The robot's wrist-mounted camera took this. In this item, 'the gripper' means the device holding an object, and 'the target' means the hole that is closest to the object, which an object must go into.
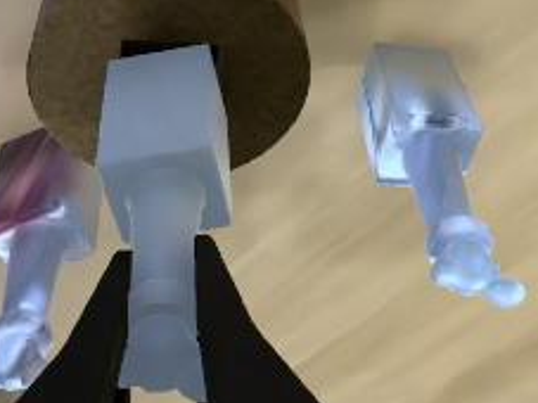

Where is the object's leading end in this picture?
(168,89)
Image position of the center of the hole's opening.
(170,82)
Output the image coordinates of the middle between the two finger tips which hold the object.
(163,265)
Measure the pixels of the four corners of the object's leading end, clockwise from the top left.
(107,59), (208,41), (227,117), (131,134)
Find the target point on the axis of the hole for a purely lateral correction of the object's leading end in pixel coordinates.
(169,84)
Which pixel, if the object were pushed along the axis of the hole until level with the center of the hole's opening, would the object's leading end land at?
(168,87)
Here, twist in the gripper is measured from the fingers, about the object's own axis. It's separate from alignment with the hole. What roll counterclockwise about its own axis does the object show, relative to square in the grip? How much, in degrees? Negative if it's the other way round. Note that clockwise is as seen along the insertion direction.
12
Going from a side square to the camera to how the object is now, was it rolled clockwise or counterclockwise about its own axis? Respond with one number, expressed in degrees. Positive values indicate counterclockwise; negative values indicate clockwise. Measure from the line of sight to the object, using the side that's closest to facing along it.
14
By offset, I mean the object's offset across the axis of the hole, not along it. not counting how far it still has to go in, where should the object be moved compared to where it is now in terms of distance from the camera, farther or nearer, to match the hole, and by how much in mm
nearer, 1.5 mm
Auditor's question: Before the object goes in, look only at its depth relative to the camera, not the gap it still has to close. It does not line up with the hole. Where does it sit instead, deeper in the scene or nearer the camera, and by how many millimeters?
Deeper in the scene, 1.5 mm
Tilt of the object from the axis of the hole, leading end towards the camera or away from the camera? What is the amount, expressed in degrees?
1° away
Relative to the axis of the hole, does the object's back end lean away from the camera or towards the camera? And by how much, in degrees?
1° towards
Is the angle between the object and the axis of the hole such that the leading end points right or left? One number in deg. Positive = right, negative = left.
0
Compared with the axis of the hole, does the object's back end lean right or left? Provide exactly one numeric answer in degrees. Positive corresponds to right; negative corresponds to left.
0
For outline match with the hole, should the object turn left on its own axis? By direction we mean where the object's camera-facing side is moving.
No
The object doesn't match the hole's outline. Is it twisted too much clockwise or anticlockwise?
anticlockwise
